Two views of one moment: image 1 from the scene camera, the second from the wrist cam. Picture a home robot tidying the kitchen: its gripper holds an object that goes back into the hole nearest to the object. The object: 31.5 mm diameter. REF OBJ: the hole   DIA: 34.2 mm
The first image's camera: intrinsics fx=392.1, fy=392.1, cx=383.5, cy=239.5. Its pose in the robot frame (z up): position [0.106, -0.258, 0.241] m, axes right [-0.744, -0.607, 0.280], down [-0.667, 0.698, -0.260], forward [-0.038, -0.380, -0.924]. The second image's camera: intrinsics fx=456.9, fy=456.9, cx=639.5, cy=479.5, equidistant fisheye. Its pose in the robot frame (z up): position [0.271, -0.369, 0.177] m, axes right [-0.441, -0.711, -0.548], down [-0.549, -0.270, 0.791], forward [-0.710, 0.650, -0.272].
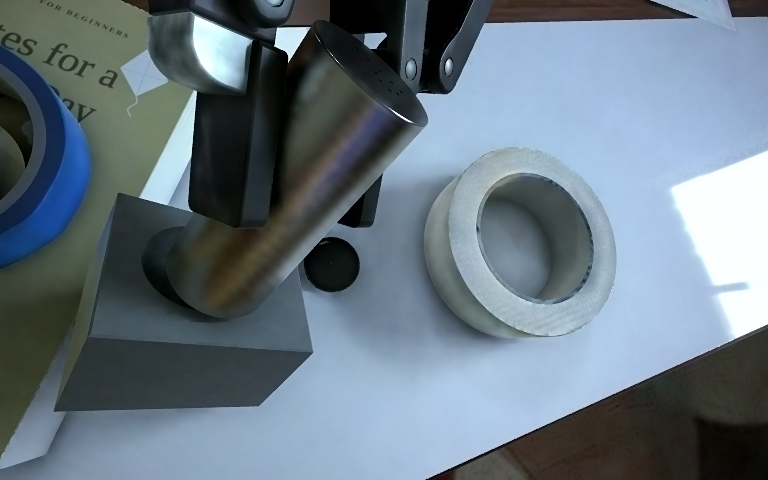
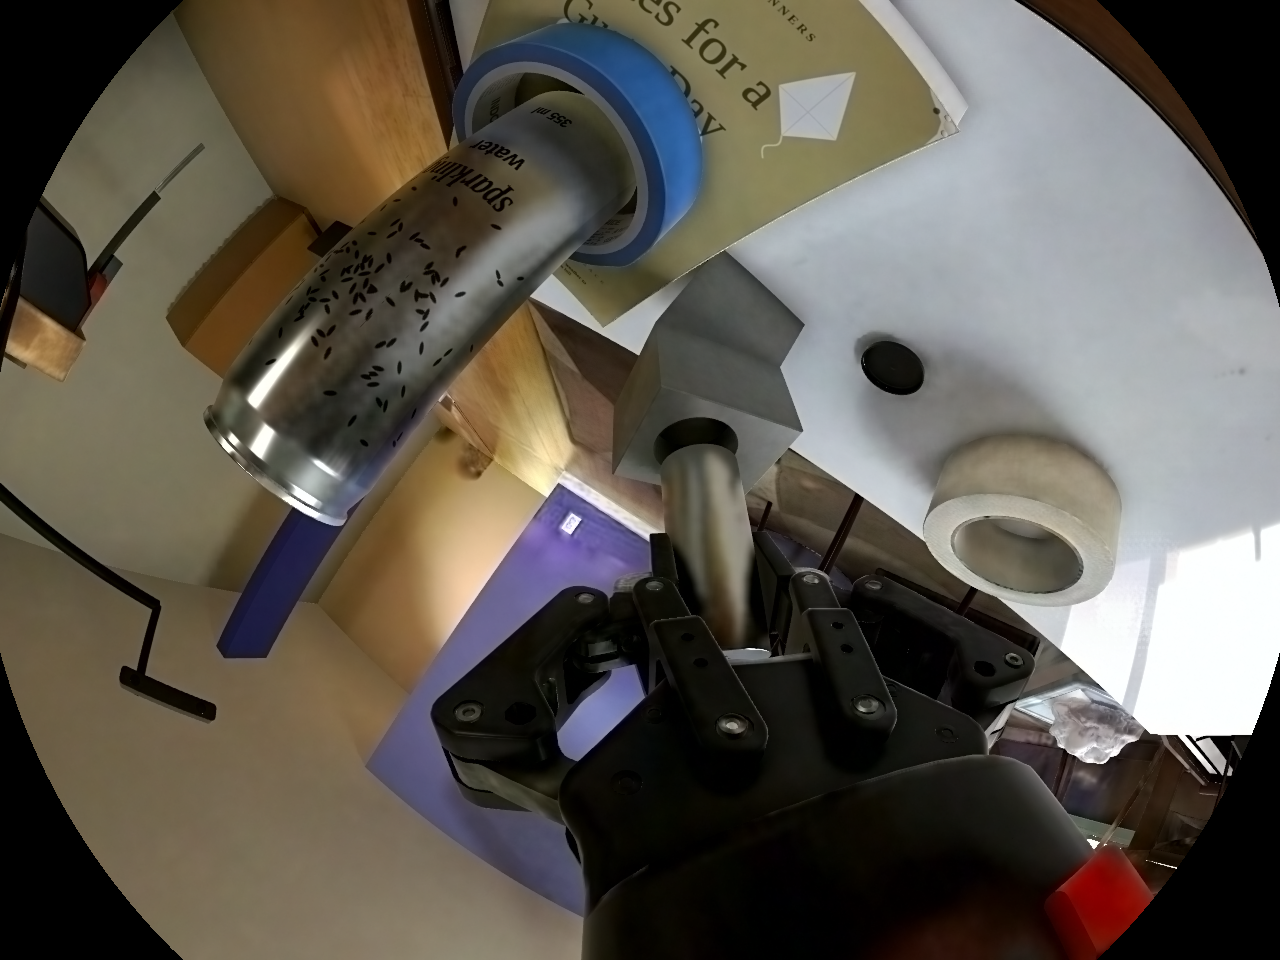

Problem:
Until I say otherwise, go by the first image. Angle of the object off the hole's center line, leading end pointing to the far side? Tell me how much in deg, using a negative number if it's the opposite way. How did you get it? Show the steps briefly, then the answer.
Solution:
Leading end at (220, 273)
50 mm back along its center line: (307, 161)
If it were straight, that would be at (299, 154)
The difference has a component of 1.6 px to the near side
At about 1.81 px/mm, that's 1.6 / 1.81 = 0.9 mm
Its back end leans asin(0.9 / 50) = 1° that way, so its leading end points to the far side
Final answer: 1
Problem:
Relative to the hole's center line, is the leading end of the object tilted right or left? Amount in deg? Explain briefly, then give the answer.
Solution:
Leading end at (220, 273)
50 mm back along its center line: (307, 161)
If it were straight, that would be at (299, 154)
The difference has a component of 9.9 px right
At about 4.14 px/mm, that's 9.9 / 4.14 = 2.4 mm
Its back end leans asin(2.4 / 50) = 3° that way, so its leading end points left
Final answer: 3° left
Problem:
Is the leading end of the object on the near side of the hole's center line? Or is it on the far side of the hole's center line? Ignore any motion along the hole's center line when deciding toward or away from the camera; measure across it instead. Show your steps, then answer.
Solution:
The first image: leading end at (220, 273), hole at (201, 266)
The second image: leading end at (699, 469), hole at (695, 448)
Let g be the gap along the axis, d the offset away from the first image's camera, and s the offset to the right in the first image
s ≈ 6.0 mm
In the first image it looks 0.5 mm out along the axis: 0.69 g + 0.73 d - 0.02 s = 0.5
In the second image it looks 8.5 mm out along the axis: 0.75 g - 0.37 d + 0.55 s = 8.5
Solving: g = 5.0 mm, d = -3.9 mm
Final answer: Near side
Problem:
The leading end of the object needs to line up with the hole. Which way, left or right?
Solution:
Left
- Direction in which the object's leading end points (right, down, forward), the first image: [-0.64, 0.60, 0.48]
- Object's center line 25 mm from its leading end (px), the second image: (706, 522)
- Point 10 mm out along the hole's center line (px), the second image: (698, 467)
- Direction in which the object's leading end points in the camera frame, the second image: [-0.04, -0.81, 0.58]
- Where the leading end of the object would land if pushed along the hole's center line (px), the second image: (697, 459)
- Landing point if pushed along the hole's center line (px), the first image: (214, 283)
